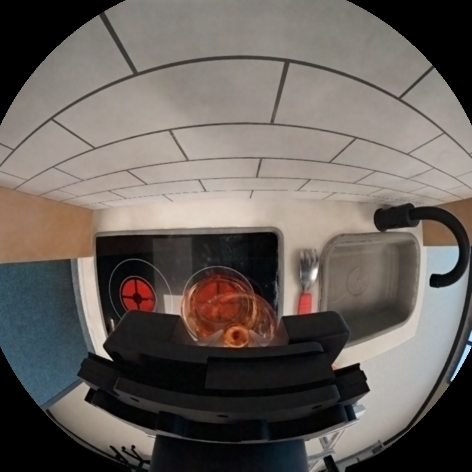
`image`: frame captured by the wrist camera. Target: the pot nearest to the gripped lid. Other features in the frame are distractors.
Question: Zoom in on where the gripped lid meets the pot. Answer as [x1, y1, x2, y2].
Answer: [130, 190, 350, 410]
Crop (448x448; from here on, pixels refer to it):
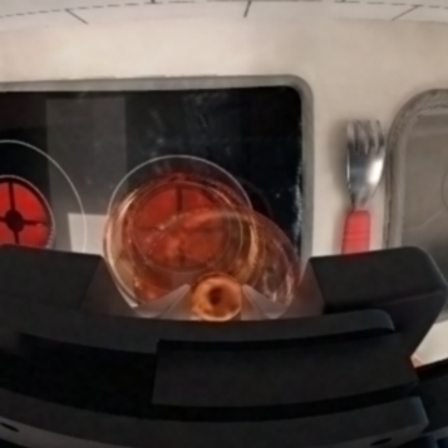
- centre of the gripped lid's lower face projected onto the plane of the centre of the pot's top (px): [216, 268]
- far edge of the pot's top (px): [176, 316]
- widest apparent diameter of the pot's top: 155 px
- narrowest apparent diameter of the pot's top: 139 px
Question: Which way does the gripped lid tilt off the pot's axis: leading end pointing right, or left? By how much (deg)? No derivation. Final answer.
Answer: 2° right
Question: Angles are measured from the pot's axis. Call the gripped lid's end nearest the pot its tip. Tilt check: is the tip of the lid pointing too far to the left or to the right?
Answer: right
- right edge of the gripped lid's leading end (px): [300, 289]
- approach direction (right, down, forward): [0.00, 0.04, 1.00]
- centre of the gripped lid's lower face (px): [216, 284]
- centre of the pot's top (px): [182, 251]
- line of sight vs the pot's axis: 23°
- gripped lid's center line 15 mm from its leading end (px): [216, 292]
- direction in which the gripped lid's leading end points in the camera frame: [0.02, 0.24, 0.97]
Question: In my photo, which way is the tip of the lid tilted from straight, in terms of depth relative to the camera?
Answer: Away from the camera
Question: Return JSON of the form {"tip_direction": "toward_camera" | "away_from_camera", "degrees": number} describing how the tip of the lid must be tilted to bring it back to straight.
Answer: {"tip_direction": "toward_camera", "degrees": 11}
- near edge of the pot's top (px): [190, 176]
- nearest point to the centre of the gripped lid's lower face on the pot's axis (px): [178, 266]
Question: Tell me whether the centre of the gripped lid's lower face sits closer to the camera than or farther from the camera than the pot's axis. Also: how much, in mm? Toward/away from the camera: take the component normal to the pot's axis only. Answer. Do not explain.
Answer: 7.5 mm farther
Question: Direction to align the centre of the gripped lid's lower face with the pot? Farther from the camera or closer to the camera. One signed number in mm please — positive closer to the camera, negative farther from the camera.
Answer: 7.5
